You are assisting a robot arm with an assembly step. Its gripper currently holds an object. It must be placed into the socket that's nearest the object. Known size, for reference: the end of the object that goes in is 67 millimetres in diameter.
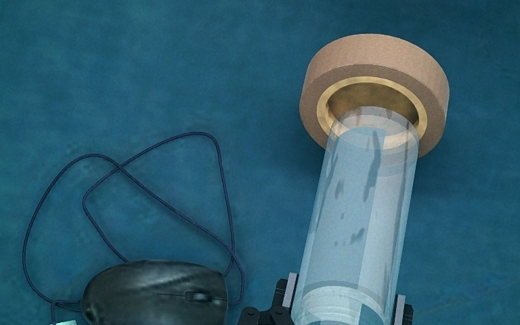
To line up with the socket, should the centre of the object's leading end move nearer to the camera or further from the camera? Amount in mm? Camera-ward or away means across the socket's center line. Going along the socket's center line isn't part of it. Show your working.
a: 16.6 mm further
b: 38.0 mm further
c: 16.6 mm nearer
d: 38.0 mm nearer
Leading end at [374, 136], socket at [371, 116]
Gap along the axis ≈ 3.6 mm
Pushed straight in, it lands at [375, 133]
Its miss has a component of 15.6 px further from the camera
Scale that way ≈ 0.94 px/mm
Offset = 15.6 / 0.94 = 16.6 mm
Final answer: c
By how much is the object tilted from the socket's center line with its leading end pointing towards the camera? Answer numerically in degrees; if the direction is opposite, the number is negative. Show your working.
If it were straight, the object would be seen about 47° from end-on
It's seen about 48° from end-on
Its tail end leans 48 - 47 = 1° further from the camera, so its leading end points nearer to the camera
Final answer: 1
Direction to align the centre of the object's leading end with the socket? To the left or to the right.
Left
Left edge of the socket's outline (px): [324, 108]
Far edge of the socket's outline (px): [365, 148]
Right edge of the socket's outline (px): [418, 125]
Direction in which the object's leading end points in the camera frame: [0.18, -0.74, 0.65]
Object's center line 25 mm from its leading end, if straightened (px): [370, 161]
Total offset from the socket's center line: 17.3 mm
